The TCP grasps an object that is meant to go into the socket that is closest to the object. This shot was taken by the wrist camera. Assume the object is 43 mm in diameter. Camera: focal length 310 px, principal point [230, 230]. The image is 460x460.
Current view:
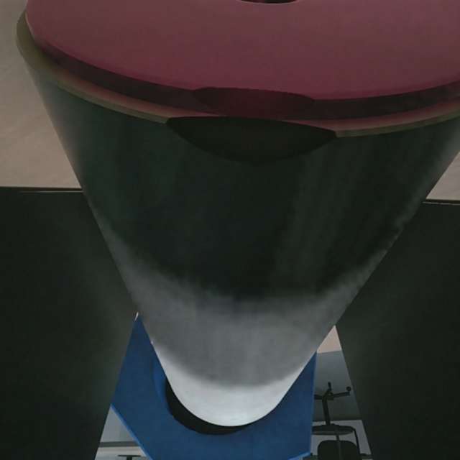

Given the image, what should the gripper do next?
Shift the object 4 mm left and 2 mm to the near side. Then guide it straight in.
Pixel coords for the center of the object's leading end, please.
[229, 352]
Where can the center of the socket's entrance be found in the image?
[217, 359]
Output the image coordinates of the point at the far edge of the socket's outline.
[220, 300]
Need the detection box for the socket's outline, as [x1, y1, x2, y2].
[153, 300, 280, 435]
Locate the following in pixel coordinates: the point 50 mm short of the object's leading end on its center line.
[236, 276]
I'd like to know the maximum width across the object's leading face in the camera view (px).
130 px
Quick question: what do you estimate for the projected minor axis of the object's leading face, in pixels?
125 px
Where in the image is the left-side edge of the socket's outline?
[154, 357]
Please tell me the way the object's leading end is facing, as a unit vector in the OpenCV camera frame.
[-0.03, 0.64, 0.77]
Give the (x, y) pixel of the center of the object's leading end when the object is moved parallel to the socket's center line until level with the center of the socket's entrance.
[229, 355]
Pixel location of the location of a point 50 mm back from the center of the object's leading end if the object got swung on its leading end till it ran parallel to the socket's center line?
[235, 281]
